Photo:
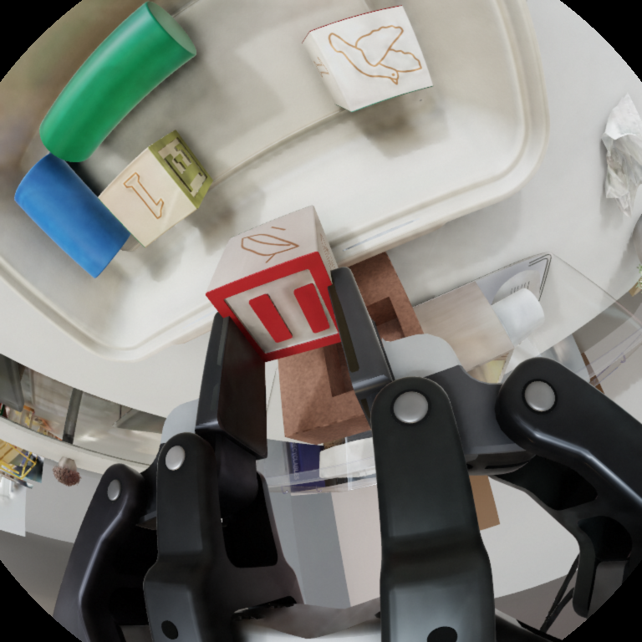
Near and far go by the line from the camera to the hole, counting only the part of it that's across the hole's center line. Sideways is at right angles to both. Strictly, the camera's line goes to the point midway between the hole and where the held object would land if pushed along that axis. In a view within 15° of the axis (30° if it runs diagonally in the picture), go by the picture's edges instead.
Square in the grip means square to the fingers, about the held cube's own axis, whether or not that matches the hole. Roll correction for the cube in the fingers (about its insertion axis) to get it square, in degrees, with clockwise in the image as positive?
-5°
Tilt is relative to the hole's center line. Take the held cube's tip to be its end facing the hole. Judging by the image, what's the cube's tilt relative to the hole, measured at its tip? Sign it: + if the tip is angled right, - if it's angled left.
-13°
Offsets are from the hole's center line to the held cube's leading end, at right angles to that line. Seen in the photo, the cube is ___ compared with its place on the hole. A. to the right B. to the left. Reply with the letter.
B
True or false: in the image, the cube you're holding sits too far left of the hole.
True
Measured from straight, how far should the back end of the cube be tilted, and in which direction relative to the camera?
5°, toward the camera
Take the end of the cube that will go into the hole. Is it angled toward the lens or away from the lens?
Toward the lens
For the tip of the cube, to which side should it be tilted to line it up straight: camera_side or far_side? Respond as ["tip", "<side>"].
["tip", "far_side"]
